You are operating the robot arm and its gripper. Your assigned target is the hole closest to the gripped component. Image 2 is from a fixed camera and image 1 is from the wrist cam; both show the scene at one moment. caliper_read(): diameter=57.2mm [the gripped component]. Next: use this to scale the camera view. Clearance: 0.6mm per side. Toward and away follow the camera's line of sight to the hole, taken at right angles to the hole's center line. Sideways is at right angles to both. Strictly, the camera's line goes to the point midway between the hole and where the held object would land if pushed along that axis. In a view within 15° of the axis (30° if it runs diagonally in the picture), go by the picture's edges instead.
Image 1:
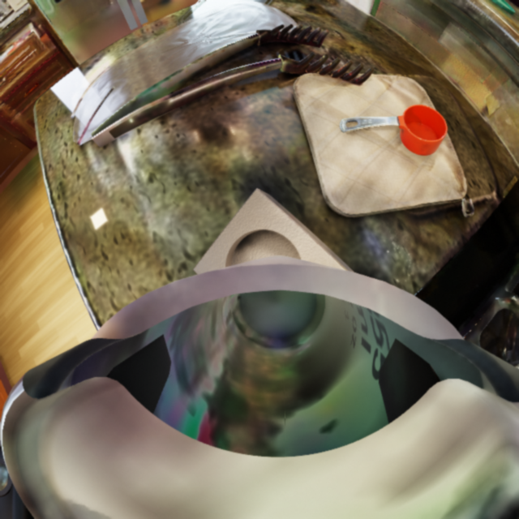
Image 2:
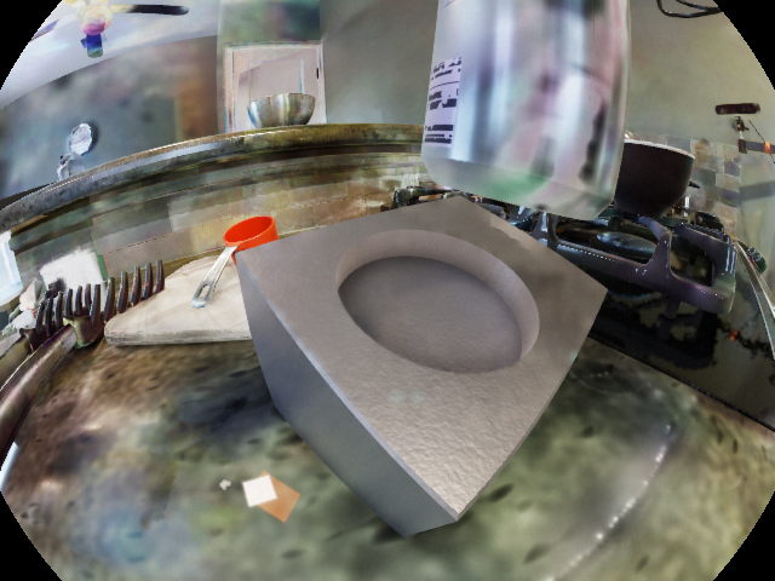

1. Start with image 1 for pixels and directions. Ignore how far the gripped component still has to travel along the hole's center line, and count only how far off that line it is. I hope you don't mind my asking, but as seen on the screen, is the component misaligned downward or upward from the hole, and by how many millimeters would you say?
Downward, 16 mm

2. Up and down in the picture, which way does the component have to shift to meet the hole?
Up

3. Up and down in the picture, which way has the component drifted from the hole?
Down

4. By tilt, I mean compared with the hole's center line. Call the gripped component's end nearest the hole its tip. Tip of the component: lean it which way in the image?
Right

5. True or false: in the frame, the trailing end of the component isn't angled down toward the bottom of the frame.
True

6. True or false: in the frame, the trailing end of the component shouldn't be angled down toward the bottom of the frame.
False

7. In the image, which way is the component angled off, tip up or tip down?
Tip down

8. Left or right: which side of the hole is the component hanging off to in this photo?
right
